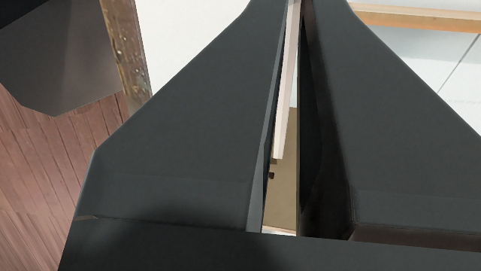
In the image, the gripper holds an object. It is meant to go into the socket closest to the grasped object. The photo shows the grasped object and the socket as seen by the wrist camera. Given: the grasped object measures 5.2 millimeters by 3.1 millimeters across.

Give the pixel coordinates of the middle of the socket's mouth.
[268, 175]

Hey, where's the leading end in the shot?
[278, 156]

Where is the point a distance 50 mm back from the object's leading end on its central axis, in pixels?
[282, 115]

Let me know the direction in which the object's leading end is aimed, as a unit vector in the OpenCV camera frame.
[0.05, 0.41, 0.91]

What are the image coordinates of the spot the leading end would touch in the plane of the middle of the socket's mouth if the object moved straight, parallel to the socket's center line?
[277, 163]

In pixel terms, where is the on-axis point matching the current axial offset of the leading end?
[269, 168]

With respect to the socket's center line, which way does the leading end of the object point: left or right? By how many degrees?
right, 1°

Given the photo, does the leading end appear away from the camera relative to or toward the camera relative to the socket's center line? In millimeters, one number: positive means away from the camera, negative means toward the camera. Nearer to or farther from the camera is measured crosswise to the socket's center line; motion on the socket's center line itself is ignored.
+8

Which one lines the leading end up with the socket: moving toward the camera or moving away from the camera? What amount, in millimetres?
toward, 8 mm

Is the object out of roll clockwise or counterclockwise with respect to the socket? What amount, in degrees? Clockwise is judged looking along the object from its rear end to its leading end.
Hard to tell from this view: probably between 6° clockwise and 22° counterclockwise. I'd look again from closer, or from another side.

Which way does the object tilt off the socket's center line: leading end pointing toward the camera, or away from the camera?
toward

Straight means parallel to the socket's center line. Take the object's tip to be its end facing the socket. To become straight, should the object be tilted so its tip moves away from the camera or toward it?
It should be tilted so its tip moves away from the camera.
